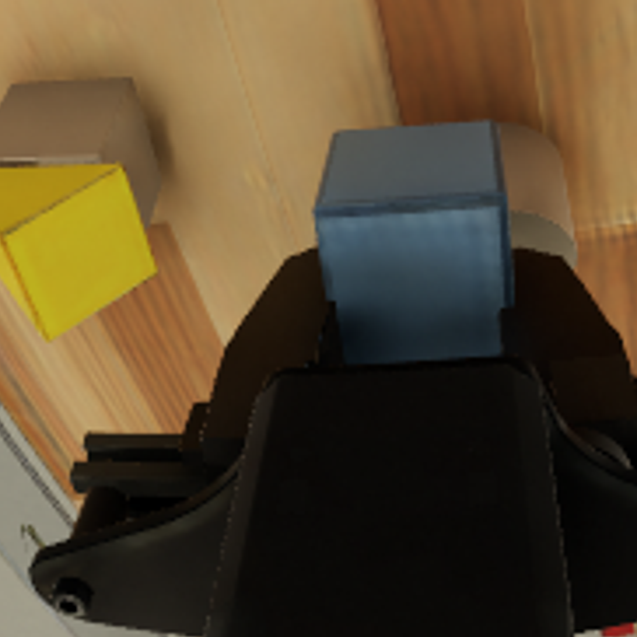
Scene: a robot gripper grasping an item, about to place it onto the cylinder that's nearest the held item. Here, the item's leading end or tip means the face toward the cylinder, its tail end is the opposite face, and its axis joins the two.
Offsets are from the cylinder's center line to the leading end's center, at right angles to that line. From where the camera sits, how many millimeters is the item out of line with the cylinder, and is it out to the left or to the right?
14.6 mm, to the left
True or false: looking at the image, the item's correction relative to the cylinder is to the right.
True
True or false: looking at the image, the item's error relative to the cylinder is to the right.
False
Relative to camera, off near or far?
Near
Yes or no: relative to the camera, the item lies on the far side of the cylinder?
No
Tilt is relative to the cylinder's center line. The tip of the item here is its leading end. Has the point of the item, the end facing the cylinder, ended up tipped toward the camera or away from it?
Away from it
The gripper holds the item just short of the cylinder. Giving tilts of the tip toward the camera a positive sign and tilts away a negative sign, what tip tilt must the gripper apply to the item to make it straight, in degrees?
+13°
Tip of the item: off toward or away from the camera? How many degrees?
Away, 13°
